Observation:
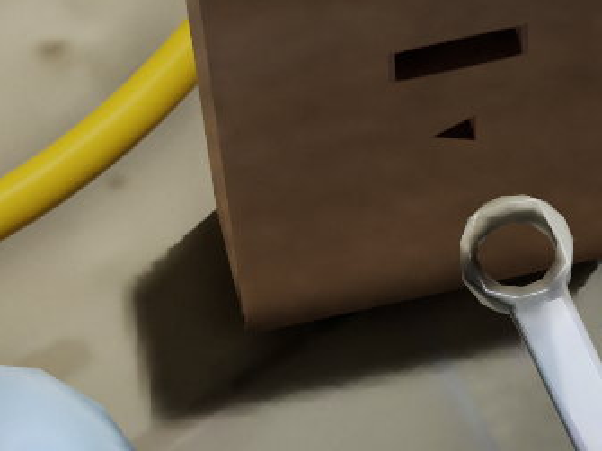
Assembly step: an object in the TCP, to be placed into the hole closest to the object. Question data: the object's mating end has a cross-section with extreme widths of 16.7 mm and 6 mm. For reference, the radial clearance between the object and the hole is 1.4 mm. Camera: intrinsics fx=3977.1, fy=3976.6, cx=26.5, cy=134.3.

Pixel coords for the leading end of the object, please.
(493,205)
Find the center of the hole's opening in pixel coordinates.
(458,54)
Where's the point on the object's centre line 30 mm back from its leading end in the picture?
(580,385)
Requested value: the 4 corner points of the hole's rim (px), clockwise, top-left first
(393,53), (522,25), (522,54), (395,82)
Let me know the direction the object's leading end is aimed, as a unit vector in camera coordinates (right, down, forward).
[-0.37, -0.85, 0.37]
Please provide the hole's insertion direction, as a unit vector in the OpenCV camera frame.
[-0.18, -0.85, 0.49]
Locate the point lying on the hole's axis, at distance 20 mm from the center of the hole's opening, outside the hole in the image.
(490,168)
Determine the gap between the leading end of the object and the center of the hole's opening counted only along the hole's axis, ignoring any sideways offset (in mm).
26.1 mm
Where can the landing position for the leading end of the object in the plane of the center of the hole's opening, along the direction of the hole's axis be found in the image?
(451,55)
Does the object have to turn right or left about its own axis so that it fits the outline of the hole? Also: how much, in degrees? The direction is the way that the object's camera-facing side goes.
right, 3°
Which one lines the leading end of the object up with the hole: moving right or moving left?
right
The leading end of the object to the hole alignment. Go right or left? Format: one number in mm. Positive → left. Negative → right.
-1.0
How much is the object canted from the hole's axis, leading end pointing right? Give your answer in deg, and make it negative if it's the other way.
-9
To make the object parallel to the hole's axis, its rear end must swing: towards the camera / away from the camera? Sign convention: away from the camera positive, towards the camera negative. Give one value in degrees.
-9
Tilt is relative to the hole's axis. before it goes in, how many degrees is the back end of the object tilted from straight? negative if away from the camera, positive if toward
-9°
